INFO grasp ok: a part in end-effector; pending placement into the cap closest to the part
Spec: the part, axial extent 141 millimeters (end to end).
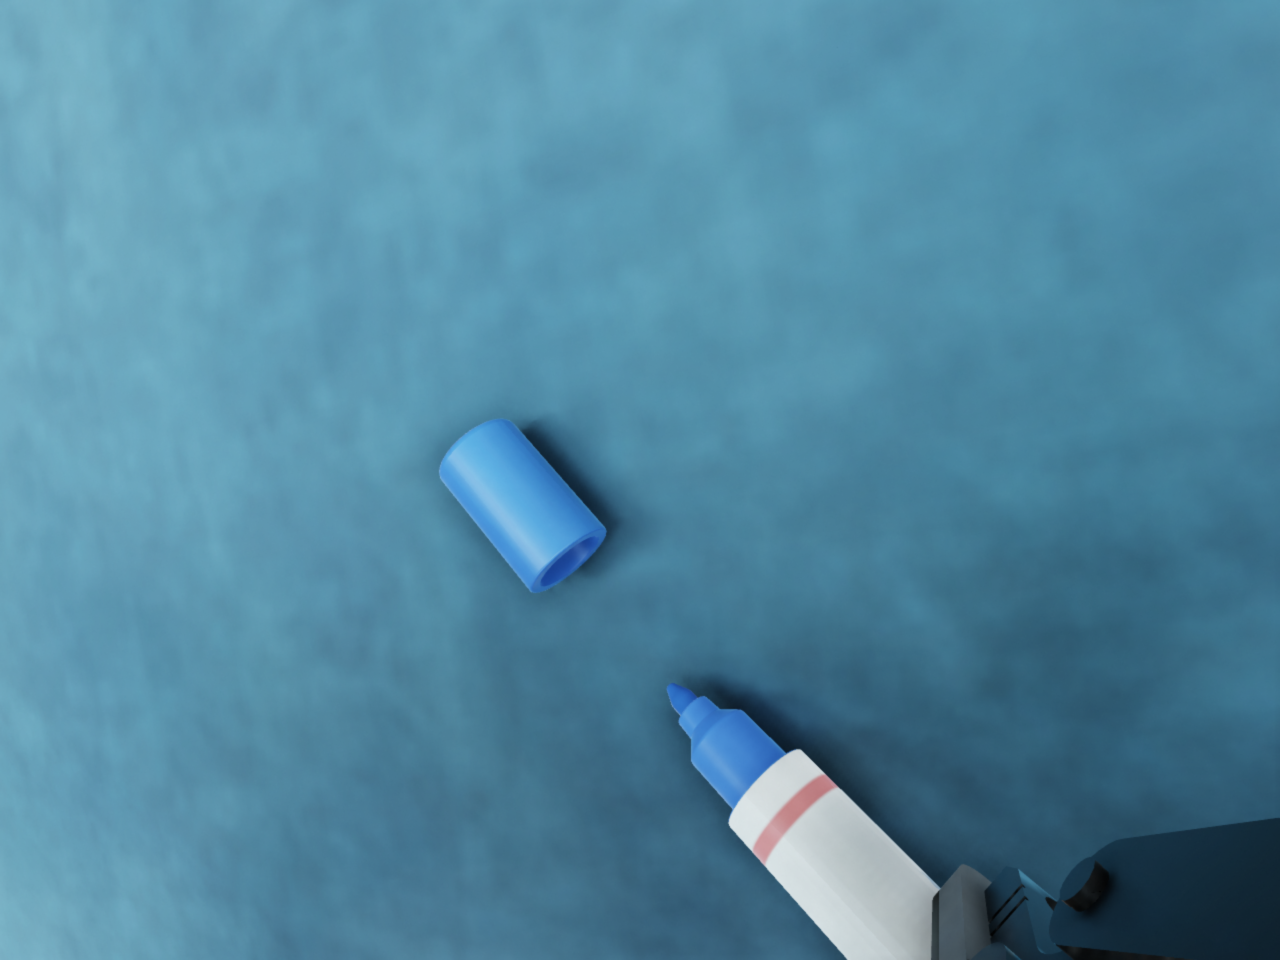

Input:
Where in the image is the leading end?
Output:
(669, 685)

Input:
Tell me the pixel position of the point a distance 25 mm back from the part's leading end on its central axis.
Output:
(762, 784)

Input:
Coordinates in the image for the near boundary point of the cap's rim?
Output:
(564, 554)

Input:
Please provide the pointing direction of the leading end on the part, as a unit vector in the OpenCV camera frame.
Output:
[-0.64, -0.56, 0.53]

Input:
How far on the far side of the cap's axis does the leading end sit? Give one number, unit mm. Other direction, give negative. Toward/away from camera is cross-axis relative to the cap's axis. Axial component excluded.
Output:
4.4

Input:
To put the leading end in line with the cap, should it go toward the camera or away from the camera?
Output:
Toward

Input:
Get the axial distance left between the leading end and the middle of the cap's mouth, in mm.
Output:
30.1

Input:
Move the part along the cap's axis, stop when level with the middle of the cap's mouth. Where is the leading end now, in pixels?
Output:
(570, 567)

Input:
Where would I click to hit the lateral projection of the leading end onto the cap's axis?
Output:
(671, 682)

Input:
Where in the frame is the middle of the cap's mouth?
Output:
(569, 561)

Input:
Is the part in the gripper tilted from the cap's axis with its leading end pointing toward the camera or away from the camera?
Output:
Away
